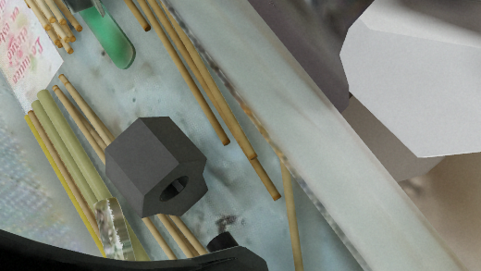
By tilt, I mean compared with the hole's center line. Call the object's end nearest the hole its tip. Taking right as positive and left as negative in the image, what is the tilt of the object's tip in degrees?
4°

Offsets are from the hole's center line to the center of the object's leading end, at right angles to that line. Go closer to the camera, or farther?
Closer.

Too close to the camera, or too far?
Too far.

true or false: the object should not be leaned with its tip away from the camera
true

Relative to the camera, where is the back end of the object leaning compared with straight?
Toward the camera
